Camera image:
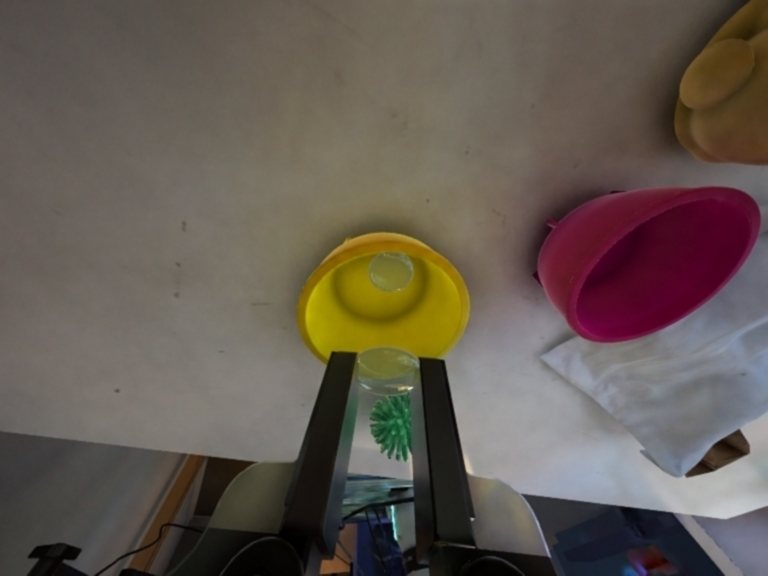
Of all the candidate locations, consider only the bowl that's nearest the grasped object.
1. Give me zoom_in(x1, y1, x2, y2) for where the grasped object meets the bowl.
zoom_in(250, 220, 500, 470)
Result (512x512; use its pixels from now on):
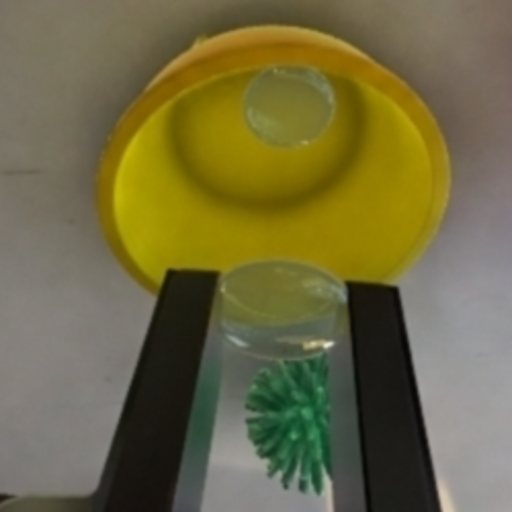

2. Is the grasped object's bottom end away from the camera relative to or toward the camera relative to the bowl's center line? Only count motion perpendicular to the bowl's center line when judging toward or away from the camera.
Away

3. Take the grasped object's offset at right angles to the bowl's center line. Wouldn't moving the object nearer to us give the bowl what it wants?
Yes

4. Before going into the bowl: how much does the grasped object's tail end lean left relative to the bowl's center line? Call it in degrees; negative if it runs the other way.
+9.0

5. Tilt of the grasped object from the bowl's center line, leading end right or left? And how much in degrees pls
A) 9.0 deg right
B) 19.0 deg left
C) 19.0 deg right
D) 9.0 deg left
A

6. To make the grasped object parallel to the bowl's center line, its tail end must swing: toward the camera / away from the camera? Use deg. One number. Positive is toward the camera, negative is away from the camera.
+9.6

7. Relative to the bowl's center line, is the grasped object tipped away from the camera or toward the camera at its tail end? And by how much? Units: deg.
Away, 9.6 deg
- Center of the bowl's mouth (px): [276, 213]
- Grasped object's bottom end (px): [281, 292]
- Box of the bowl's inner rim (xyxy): [115, 65, 433, 317]
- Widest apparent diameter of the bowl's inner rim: 320 px
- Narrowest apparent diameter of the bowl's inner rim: 249 px
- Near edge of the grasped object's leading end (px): [274, 251]
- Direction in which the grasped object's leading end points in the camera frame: [0.06, -0.66, 0.75]
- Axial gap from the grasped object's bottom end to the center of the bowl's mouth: 0.0150 m
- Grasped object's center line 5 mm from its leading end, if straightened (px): [285, 321]
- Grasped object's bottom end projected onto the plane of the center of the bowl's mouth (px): [273, 223]
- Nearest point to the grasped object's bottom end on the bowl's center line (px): [285, 281]
